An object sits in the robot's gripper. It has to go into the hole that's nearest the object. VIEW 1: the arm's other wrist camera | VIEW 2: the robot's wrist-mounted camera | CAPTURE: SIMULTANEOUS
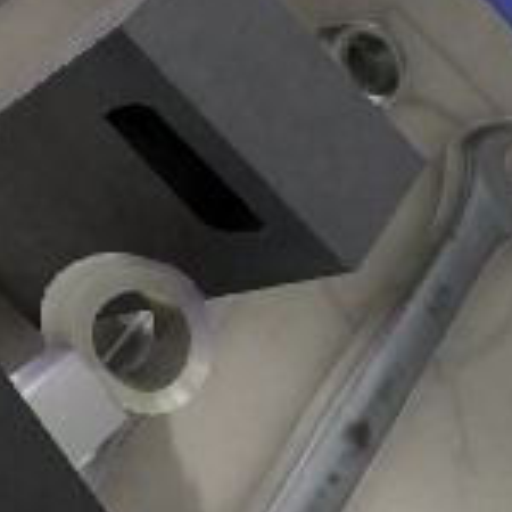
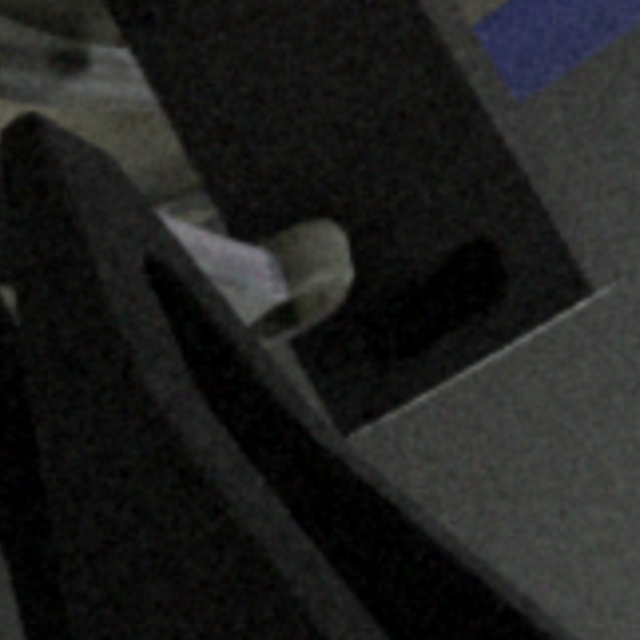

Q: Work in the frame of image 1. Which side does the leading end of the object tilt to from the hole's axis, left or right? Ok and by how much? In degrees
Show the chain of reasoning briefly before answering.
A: Leading end at (187, 285)
20 mm back along its center line: (84, 370)
If it were straight, that would be at (111, 388)
The difference has a component of 32.4 px left
At about 7.51 px/mm, that's 32.4 / 7.51 = 4.3 mm
Its rear end leans asin(4.3 / 20) = 12° that way, so its leading end points right
Answer: Right, 12°
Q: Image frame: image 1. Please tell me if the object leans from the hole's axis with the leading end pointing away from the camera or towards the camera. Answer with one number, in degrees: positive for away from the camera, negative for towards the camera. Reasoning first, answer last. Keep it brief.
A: If it were straight, the object would be seen about 60° from end-on
It's seen about 67° from end-on
Its rear end leans 67 - 60 = 7° away from the camera, so its leading end points towards the camera
Answer: -7
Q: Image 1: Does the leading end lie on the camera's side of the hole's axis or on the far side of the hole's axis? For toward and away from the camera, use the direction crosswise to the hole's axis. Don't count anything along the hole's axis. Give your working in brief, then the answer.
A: Image 1: leading end at (187, 285), hole at (181, 170)
Image 2: leading end at (303, 303), hole at (430, 302)
Let g be the gap along the axis, d the offset away from image 1's camera, and s the offset to the right in image 1
s ≈ 10.1 mm
In image 1 it looks 12.8 mm out along the axis: 0.82 g + 0.58 d - 0.03 s = 12.8
In image 2 it looks -5.2 mm across the axis (down is positive): -0.82 d + 0.57 s = -5.2
Solving: g = 6.5 mm, d = 13.4 mm
Answer: Far side
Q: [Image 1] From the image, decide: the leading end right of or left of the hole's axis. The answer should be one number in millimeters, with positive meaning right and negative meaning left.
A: 10.1
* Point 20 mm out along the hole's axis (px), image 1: (100, 272)
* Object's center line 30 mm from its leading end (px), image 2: (215, 269)
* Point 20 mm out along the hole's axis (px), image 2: (380, 318)
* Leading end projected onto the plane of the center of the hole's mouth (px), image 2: (322, 299)
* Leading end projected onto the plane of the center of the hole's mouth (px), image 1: (210, 253)
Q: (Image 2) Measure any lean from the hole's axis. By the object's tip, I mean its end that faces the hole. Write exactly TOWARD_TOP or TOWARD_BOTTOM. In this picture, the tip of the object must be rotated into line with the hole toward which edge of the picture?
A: TOWARD_TOP
